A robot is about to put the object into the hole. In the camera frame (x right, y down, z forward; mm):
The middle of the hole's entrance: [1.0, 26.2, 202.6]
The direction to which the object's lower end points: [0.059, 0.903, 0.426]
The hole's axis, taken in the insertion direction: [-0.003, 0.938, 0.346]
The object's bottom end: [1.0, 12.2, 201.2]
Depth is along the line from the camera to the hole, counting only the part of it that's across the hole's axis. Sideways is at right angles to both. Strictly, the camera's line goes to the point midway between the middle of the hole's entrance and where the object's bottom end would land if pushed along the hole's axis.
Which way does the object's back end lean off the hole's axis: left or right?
Left
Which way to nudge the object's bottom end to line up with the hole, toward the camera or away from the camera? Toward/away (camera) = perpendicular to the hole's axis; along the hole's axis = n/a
Toward
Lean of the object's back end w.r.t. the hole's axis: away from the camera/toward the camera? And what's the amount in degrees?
5 deg toward
